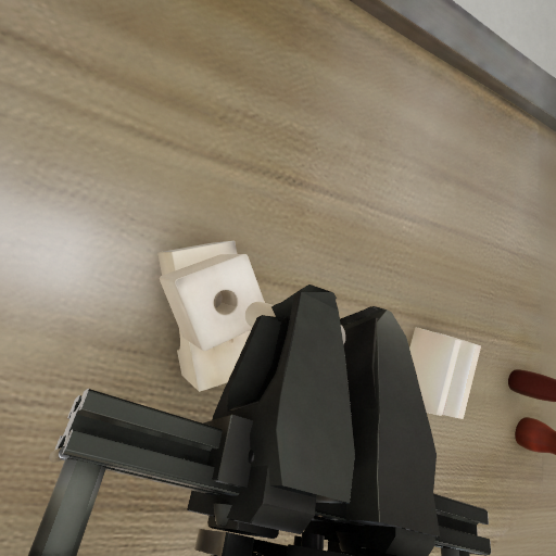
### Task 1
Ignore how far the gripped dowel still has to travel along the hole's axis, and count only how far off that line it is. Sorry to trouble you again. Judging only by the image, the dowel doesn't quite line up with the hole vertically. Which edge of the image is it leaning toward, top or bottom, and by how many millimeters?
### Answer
Bottom, 1.2 mm
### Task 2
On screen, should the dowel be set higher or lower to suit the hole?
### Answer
higher
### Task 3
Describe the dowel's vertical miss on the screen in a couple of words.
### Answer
Too far down
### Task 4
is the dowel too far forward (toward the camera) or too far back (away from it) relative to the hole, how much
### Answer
too far back, 4.7 mm
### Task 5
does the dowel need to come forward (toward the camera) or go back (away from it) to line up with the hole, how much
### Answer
forward, 4.7 mm
